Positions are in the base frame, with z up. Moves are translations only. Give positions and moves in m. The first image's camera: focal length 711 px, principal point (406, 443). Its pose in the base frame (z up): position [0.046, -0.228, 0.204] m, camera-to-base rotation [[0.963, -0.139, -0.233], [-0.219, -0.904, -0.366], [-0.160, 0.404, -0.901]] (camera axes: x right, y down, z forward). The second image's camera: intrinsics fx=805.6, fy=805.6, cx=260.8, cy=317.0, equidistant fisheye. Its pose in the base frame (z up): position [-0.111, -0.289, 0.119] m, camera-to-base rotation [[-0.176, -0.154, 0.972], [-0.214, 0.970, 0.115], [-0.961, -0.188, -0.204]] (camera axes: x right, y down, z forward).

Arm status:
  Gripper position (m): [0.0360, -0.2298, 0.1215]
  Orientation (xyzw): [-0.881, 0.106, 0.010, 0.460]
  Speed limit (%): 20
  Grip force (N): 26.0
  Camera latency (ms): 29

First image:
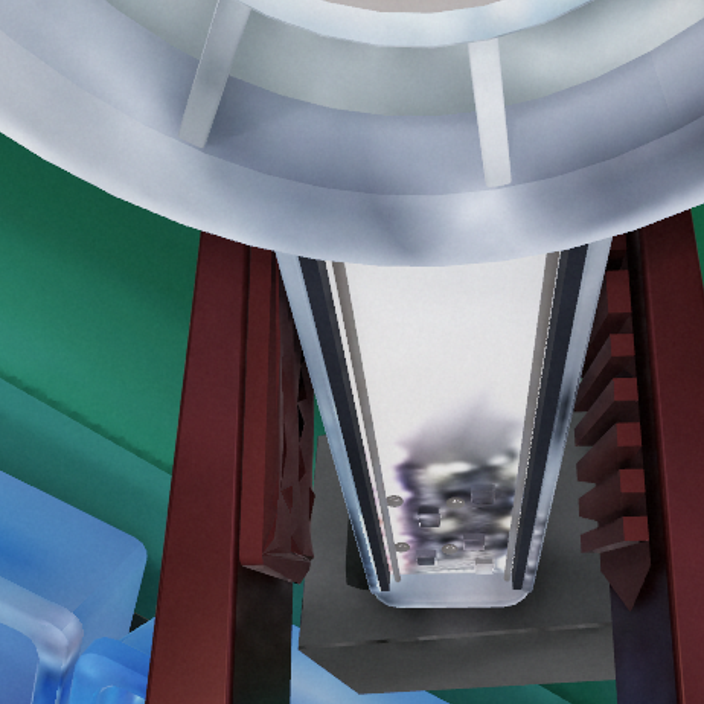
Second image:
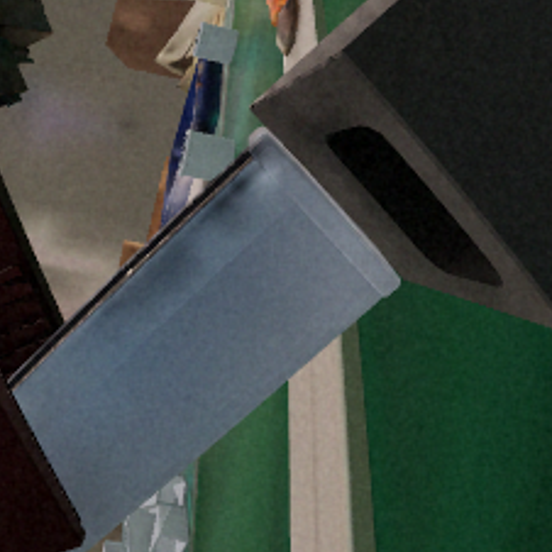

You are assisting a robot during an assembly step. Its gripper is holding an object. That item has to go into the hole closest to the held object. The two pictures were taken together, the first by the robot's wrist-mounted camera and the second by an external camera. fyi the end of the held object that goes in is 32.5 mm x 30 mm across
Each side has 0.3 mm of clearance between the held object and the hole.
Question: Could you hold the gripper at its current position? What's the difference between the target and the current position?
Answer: [0.0000, 0.0000, 0.0000]
